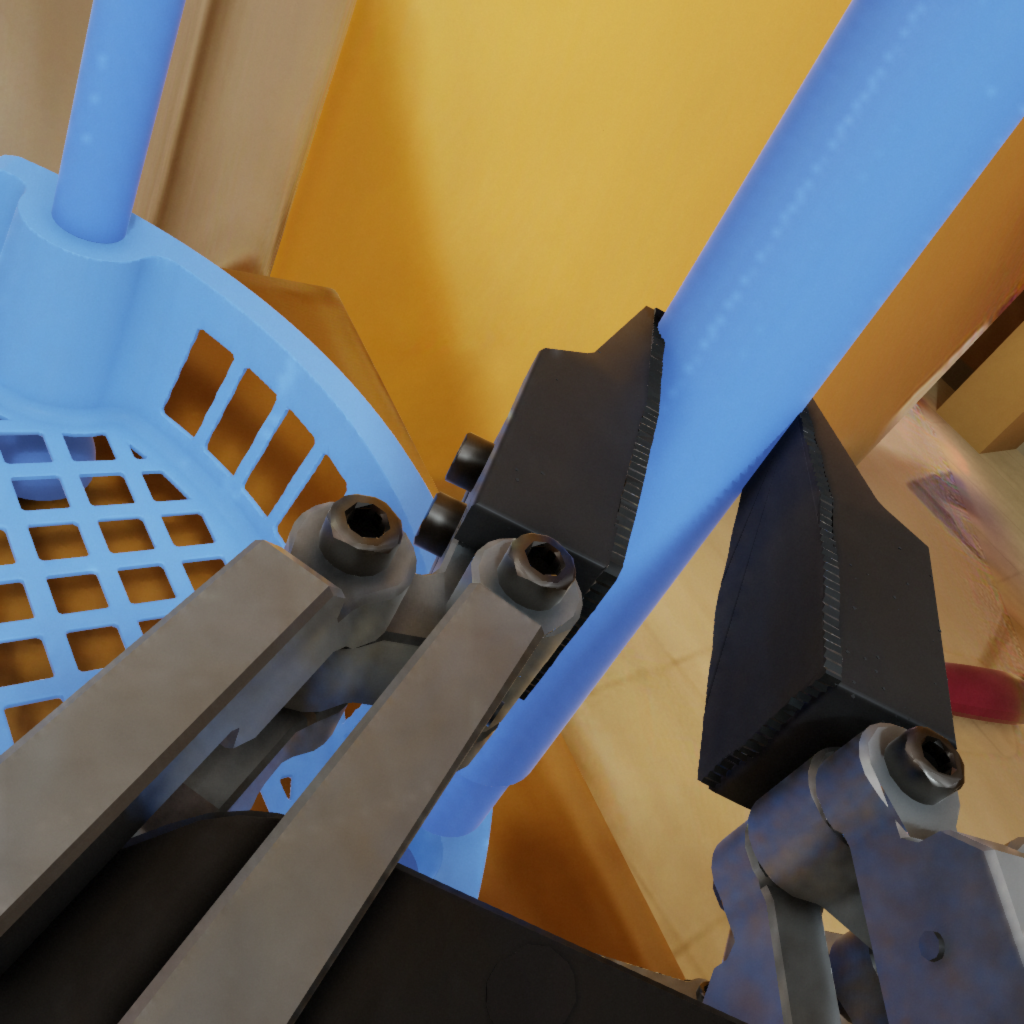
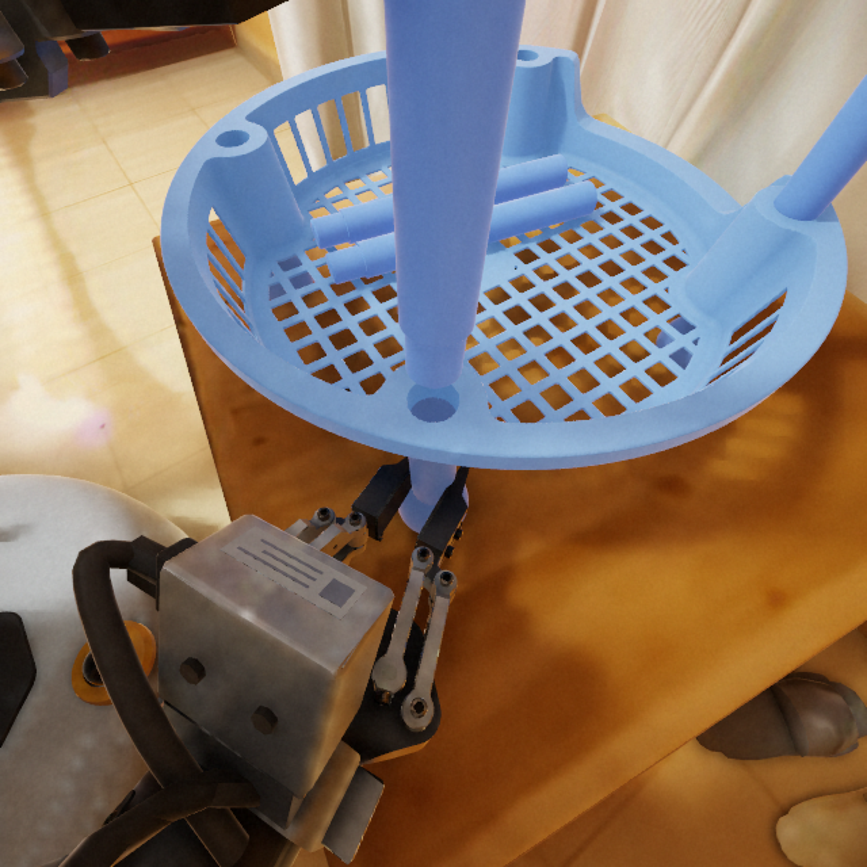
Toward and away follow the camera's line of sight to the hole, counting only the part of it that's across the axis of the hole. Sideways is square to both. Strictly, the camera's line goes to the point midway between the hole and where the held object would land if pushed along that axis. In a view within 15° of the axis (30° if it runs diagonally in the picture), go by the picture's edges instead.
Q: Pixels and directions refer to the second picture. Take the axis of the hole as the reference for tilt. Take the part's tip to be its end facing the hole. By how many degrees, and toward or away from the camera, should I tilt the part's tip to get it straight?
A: 3 degrees, away from the camera.
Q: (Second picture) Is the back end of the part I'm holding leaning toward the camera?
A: No.
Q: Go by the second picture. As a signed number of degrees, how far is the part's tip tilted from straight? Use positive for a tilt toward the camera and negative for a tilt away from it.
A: +3°
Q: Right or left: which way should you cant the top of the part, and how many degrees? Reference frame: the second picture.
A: Left, 2 degrees
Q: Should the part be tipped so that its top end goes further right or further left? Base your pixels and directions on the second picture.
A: left
